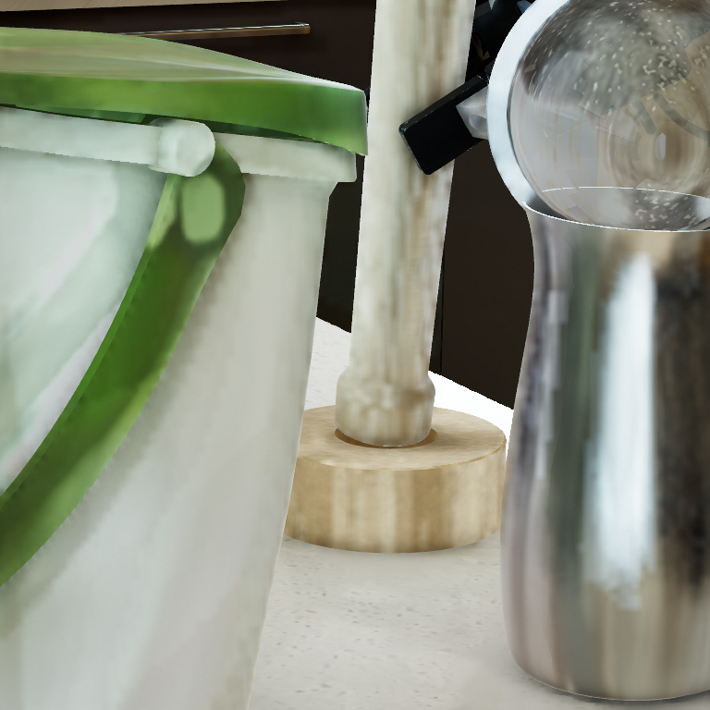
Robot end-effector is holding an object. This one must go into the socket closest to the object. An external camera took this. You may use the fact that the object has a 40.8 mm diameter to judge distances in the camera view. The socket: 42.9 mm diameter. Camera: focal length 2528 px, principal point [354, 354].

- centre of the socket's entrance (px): [386, 433]
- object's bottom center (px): [381, 427]
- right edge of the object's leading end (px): [430, 432]
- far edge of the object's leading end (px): [382, 408]
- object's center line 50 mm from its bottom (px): [393, 312]
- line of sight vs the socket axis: 74°
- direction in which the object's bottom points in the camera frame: [-0.09, 0.93, 0.37]
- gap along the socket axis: 3 mm
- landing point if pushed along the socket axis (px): [381, 434]

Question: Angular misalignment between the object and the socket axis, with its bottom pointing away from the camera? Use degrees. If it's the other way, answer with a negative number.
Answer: 7

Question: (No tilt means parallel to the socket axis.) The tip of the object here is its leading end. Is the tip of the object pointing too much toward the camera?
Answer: No

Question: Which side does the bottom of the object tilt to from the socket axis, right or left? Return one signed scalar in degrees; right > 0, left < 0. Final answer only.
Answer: -4

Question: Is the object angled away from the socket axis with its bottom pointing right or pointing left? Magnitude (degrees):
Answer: left, 4°
